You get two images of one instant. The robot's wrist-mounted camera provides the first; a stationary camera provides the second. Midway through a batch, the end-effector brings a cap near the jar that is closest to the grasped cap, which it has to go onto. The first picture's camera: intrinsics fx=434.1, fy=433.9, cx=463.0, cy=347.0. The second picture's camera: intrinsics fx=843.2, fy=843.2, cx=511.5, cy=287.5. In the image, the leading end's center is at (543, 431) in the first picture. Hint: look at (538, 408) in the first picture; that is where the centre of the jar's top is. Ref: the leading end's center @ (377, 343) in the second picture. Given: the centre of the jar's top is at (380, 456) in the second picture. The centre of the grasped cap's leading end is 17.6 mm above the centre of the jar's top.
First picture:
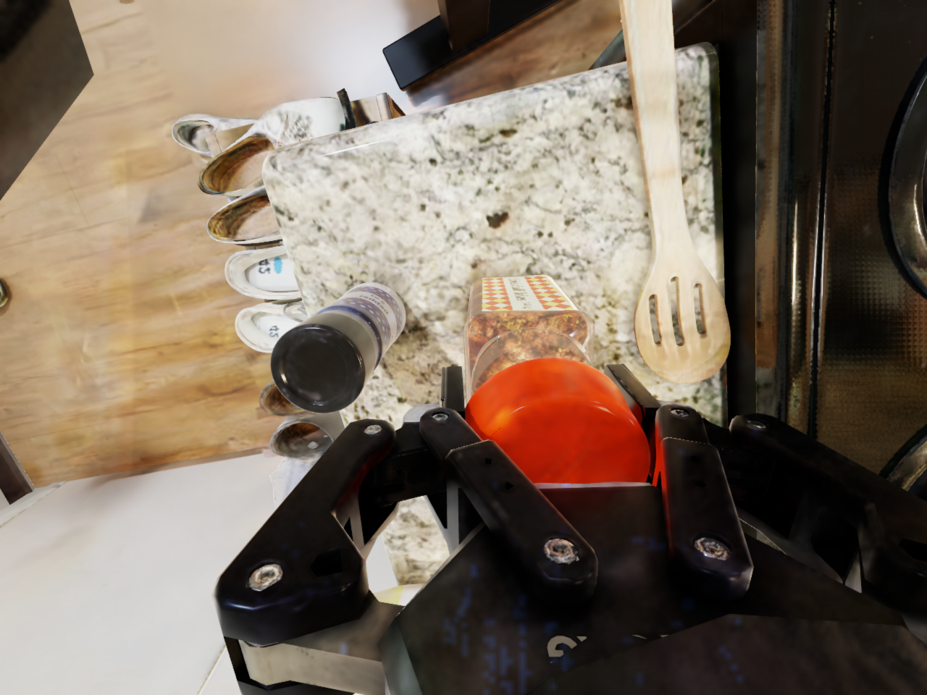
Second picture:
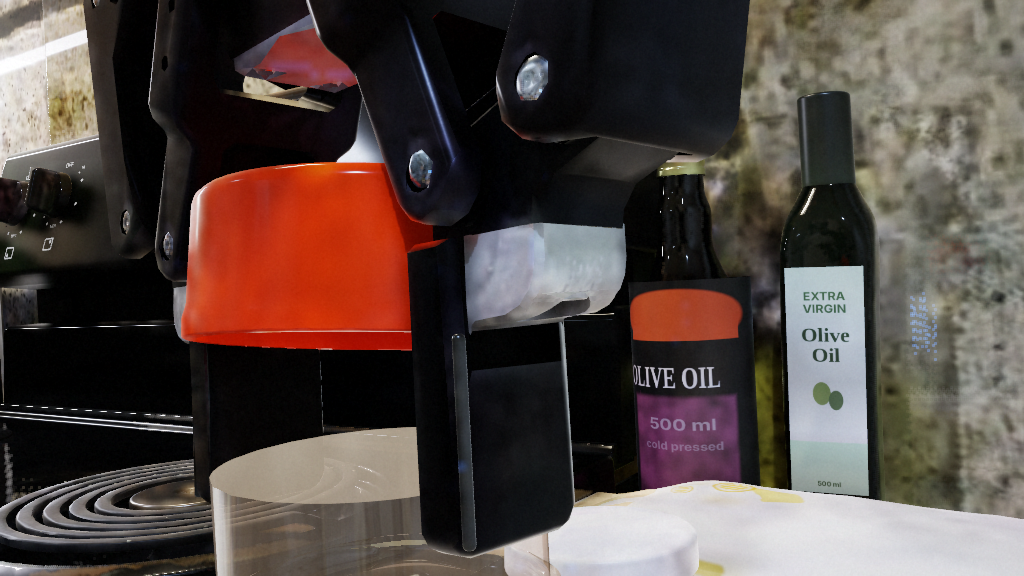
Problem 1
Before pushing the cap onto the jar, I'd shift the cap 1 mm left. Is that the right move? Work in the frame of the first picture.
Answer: No. That move goes the wrong way. Tilt the cap's back end 7 deg to the near side, pivoting on its leading end. Shift the cap 1 mm right. Then guide it straight on.

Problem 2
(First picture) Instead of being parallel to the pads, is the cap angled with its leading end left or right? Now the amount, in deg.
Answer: 0 deg

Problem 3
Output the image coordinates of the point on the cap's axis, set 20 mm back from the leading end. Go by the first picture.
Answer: (555, 472)

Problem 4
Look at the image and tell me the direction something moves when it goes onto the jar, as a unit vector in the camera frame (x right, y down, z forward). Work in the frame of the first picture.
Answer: [0.03, -0.32, 0.95]

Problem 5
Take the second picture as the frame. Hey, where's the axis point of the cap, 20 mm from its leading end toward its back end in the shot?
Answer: (379, 217)

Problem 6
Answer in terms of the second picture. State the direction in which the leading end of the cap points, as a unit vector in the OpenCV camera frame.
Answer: [0.00, 0.99, -0.11]

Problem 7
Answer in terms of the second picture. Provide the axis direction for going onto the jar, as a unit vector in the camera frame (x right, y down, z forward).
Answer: [0.05, 1.00, 0.01]

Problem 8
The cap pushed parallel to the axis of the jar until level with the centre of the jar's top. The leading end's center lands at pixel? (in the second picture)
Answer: (383, 456)

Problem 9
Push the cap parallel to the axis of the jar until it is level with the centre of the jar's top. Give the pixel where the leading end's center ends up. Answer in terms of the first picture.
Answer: (536, 408)

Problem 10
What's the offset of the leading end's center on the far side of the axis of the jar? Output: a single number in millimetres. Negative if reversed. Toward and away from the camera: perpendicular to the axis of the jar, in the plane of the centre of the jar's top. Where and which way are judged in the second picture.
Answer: -1

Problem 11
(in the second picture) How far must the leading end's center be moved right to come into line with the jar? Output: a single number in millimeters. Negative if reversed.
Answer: 0

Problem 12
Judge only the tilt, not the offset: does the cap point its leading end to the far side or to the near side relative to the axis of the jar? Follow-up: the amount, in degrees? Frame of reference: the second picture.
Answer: Near side, 7 deg

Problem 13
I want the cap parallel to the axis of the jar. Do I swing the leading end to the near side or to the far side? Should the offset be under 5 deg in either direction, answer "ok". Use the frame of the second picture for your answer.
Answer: Far side
